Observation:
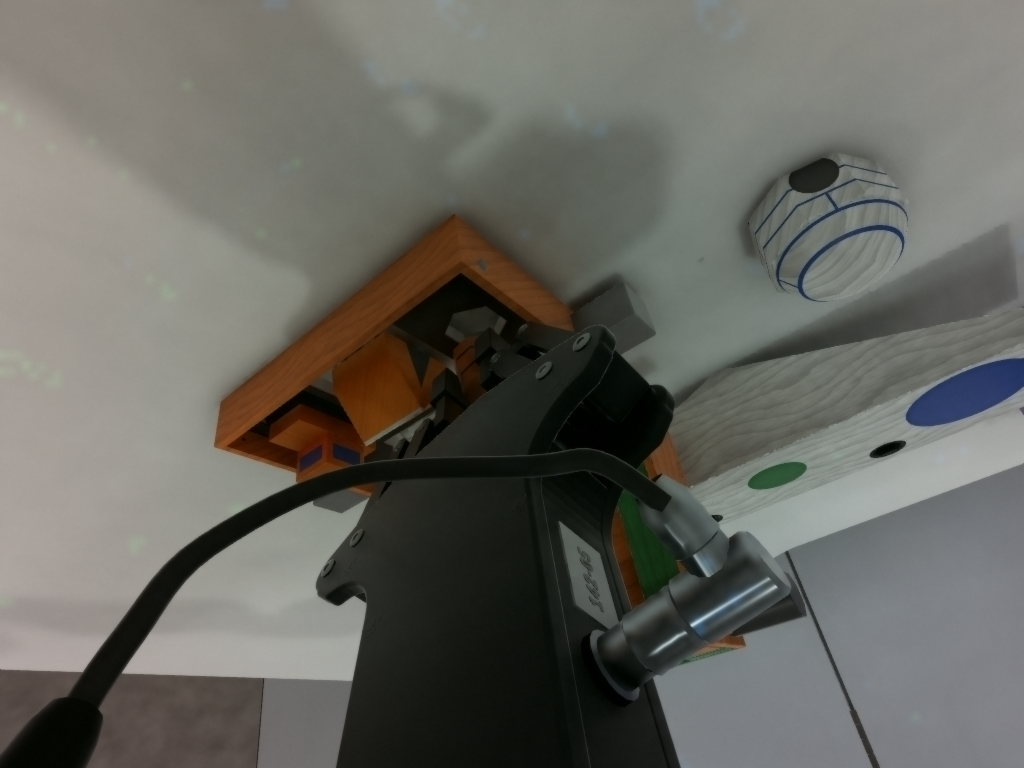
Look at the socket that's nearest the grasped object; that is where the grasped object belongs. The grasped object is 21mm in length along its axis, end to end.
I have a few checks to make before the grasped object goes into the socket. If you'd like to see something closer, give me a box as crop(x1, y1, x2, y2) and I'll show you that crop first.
crop(410, 250, 530, 370)
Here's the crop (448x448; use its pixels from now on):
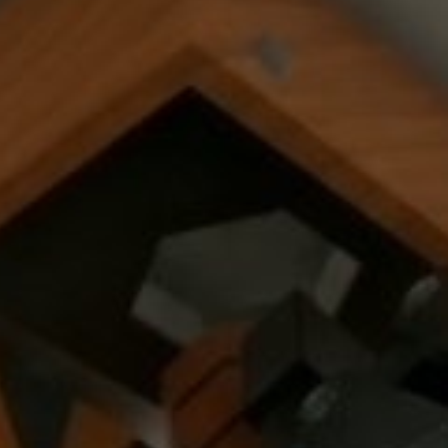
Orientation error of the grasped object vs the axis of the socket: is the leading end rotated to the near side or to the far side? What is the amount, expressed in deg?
far side, 17 degrees
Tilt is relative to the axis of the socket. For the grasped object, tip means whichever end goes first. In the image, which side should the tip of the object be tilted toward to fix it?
Right
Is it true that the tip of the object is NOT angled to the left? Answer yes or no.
no
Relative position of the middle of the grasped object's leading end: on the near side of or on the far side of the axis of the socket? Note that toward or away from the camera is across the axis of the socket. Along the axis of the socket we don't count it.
far side
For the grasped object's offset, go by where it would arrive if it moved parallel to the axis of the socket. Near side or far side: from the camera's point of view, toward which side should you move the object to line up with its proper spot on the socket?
Near side
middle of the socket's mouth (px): x=244, y=291
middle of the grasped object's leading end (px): x=244, y=388
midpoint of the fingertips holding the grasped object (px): x=262, y=438
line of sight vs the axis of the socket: 49 degrees
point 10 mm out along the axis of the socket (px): x=258, y=381
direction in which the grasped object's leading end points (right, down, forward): [-0.24, -0.59, 0.77]
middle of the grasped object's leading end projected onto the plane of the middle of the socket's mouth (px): x=241, y=367
